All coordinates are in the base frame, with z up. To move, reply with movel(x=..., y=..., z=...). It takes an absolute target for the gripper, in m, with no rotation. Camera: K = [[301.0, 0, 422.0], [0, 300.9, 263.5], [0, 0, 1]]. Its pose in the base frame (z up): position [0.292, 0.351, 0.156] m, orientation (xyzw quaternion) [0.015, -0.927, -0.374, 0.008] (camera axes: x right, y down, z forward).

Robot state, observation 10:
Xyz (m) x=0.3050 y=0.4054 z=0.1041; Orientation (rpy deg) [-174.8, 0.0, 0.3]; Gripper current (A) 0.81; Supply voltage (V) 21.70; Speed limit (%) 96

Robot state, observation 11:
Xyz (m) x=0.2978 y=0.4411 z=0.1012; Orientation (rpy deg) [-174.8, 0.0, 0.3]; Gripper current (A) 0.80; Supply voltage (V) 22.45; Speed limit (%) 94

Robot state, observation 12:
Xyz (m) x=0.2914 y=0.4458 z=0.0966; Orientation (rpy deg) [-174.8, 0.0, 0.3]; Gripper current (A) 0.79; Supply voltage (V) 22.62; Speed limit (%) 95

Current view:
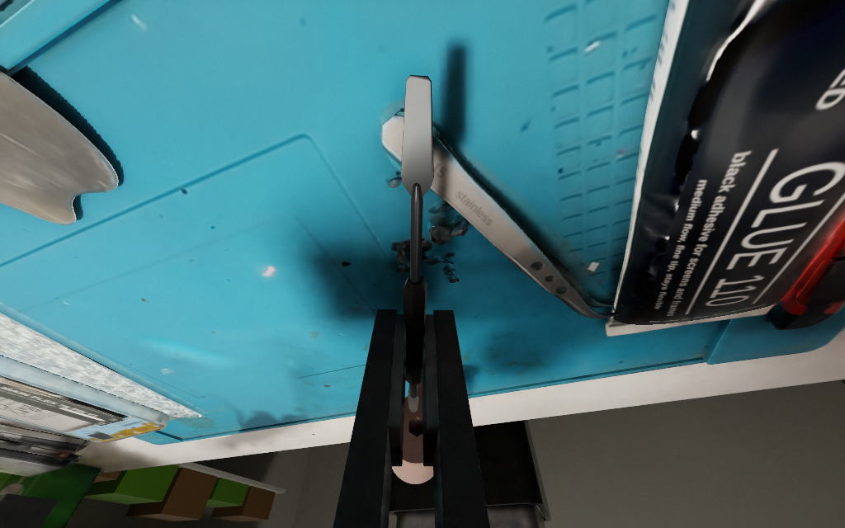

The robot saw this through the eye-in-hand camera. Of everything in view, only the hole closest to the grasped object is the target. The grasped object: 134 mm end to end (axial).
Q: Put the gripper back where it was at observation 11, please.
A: movel(x=0.2978, y=0.4411, z=0.1012)
